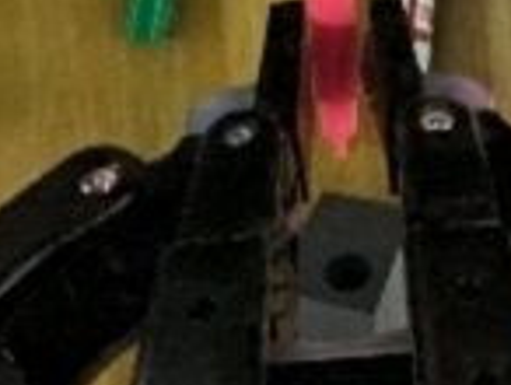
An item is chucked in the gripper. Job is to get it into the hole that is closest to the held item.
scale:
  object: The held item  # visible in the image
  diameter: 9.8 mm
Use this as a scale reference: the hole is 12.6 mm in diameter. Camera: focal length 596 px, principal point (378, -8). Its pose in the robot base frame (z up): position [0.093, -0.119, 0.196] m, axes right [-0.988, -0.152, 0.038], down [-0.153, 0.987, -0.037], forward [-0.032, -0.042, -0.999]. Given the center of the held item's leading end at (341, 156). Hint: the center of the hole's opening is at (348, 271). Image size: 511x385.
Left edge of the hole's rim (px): (324, 274)
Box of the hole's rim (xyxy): [324, 253, 371, 291]
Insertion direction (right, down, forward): [0.03, 0.93, 0.35]
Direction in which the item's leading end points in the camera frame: [0.02, 0.87, 0.49]
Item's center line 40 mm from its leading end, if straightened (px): (331, 4)
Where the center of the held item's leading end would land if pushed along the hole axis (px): (349, 271)
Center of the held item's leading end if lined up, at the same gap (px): (340, 156)

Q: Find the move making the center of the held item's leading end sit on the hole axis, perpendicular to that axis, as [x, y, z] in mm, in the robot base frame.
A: [0.3, 0.0, 0.0]

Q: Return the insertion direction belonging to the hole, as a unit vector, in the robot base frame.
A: [-0.19, 0.90, -0.39]

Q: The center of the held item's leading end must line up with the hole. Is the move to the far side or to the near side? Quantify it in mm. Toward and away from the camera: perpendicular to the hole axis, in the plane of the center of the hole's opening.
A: 0 mm

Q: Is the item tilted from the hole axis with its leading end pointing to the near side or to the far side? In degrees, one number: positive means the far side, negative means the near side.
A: 9

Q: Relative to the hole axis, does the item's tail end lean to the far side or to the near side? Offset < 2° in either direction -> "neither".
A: Near side

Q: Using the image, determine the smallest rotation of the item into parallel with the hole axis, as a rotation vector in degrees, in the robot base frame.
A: [9, 2, 0]
